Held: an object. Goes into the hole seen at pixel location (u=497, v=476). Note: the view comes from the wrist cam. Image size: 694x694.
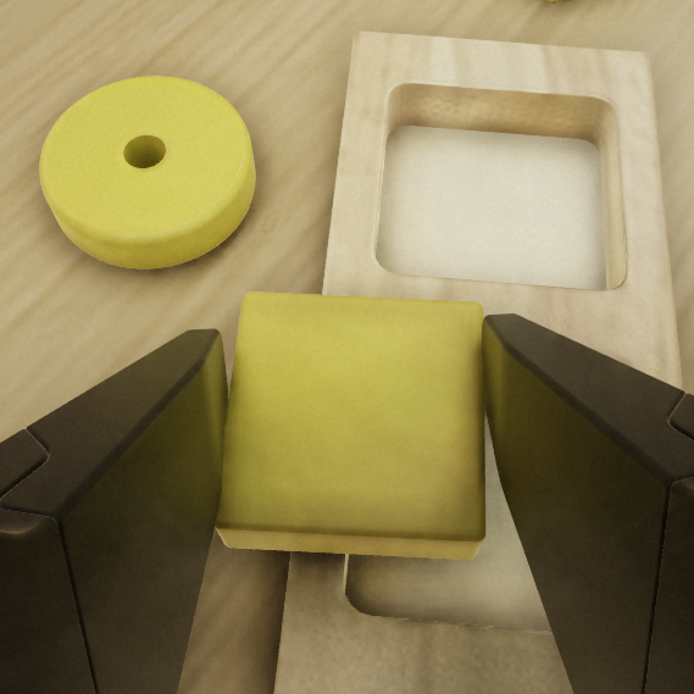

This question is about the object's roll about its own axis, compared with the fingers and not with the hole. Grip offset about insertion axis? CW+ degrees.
+6°
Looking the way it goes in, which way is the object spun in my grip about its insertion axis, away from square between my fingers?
Clockwise
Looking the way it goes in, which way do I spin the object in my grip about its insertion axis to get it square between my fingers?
Counterclockwise
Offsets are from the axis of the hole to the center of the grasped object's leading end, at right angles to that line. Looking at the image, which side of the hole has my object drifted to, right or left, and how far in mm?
Left, 19.7 mm
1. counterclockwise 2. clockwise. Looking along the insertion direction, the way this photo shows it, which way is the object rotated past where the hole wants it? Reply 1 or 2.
1
